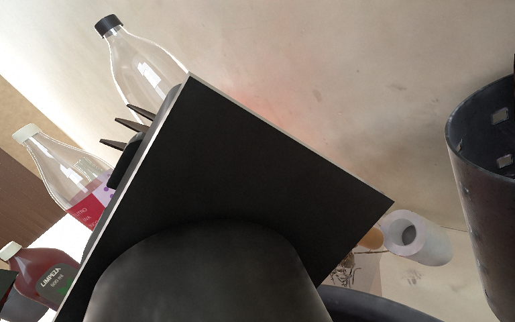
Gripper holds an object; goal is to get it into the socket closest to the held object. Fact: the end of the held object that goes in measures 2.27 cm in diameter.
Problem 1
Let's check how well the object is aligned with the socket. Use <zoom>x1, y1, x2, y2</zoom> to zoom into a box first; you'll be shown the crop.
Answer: <zoom>340, 200, 440, 300</zoom>
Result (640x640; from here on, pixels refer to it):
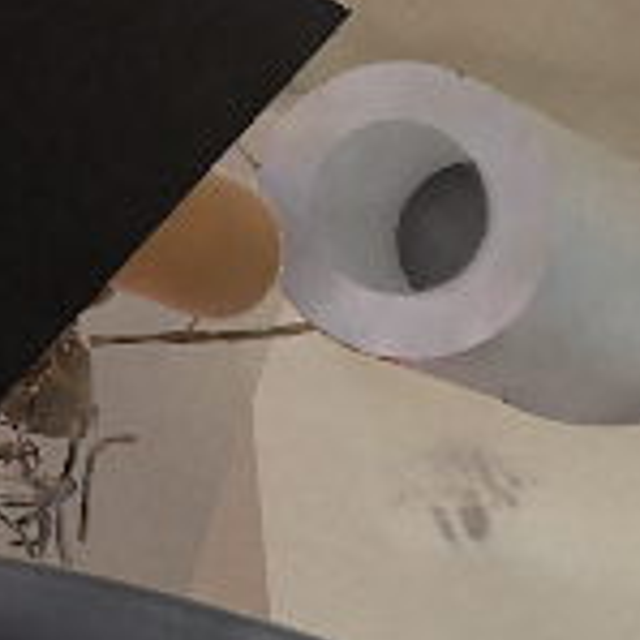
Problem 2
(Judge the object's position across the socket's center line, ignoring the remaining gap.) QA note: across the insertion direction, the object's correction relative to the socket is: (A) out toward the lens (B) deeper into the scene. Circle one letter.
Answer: A
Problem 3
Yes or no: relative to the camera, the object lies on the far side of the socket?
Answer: Yes
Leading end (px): [223, 251]
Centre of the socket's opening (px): [394, 205]
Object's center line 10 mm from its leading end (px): [184, 234]
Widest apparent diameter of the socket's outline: 182 px
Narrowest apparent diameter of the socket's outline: 174 px
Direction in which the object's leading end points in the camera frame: [0.80, 0.40, 0.45]
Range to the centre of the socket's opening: 28.8 cm
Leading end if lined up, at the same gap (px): [341, 182]
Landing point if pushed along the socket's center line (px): [278, 271]
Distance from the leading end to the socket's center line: 20.7 mm
